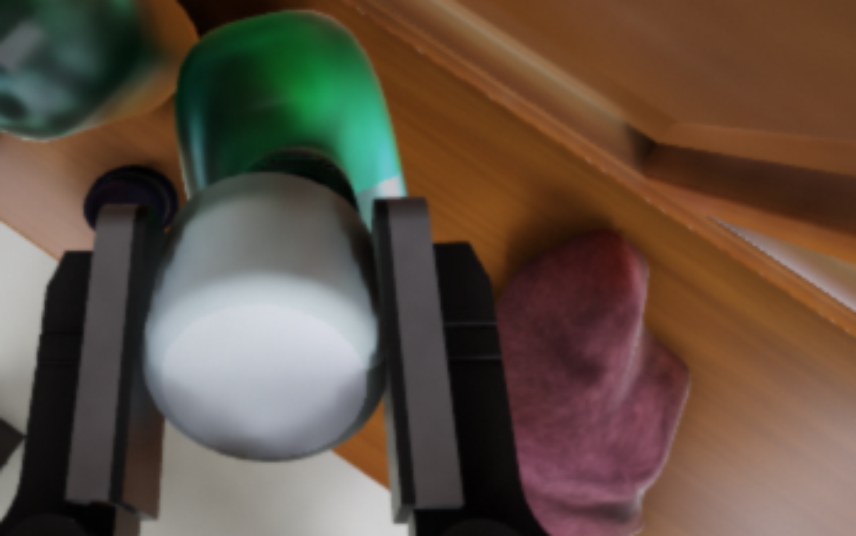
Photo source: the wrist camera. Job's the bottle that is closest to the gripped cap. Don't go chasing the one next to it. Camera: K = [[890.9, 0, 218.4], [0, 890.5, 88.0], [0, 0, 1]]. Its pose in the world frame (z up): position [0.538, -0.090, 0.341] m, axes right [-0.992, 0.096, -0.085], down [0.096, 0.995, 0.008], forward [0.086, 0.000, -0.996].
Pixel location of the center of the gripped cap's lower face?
(268, 262)
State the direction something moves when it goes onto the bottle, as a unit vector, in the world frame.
[0.00, 0.00, -1.00]
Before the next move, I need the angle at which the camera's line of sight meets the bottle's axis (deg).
9
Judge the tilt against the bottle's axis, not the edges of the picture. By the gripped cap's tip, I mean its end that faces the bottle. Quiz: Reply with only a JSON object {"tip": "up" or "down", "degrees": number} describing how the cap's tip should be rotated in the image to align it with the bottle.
{"tip": "down", "degrees": 26}
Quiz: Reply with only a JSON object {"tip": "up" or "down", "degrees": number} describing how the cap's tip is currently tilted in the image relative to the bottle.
{"tip": "up", "degrees": 26}
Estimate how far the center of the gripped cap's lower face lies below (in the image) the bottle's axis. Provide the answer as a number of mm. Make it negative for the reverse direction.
2.4
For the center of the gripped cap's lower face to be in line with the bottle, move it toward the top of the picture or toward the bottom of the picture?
up
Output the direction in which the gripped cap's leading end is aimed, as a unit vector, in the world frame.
[-0.04, -0.44, -0.90]
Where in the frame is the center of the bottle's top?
(294, 227)
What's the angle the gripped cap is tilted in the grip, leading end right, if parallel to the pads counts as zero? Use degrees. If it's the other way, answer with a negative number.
0
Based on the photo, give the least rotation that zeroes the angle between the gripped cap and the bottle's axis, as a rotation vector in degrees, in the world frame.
[26, -3, 0]
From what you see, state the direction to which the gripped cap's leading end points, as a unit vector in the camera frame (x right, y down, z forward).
[0.08, -0.45, 0.89]
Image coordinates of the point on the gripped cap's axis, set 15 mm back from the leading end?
(265, 334)
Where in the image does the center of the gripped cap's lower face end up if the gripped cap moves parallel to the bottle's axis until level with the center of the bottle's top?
(271, 241)
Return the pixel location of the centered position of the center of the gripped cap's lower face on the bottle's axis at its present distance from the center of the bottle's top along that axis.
(294, 246)
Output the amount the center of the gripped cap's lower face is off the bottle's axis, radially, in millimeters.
4.4
